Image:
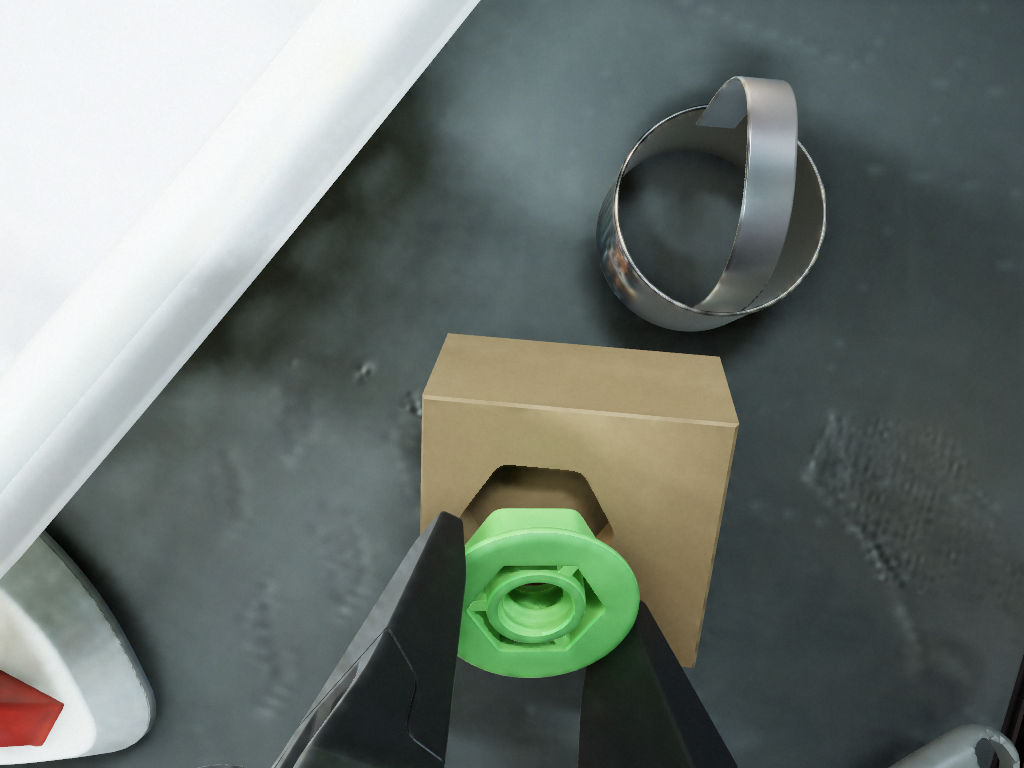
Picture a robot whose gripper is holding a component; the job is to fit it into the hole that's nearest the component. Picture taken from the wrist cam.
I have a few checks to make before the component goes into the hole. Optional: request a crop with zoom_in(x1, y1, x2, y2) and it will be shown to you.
zoom_in(400, 400, 660, 660)
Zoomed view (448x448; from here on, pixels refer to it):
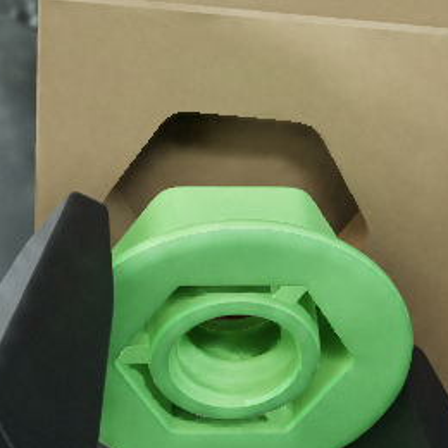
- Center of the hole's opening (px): x=234, y=220
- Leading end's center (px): x=227, y=274
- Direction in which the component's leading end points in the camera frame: [-0.05, -0.55, 0.83]
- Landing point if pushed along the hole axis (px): x=231, y=234
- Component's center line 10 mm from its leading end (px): x=233, y=347
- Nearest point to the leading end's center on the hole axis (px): x=229, y=260
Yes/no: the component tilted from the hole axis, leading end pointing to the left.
Yes
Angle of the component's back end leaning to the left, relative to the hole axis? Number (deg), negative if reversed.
-8
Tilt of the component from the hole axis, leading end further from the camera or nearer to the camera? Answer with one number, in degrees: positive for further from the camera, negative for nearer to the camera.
-8
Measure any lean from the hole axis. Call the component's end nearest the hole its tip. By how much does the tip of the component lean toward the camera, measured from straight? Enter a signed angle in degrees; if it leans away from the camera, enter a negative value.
8°
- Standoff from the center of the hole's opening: 7.2 mm
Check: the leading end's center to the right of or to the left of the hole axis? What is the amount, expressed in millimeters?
0.1 mm left
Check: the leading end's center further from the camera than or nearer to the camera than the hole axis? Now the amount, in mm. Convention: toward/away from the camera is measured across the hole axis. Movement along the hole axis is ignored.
1.7 mm further
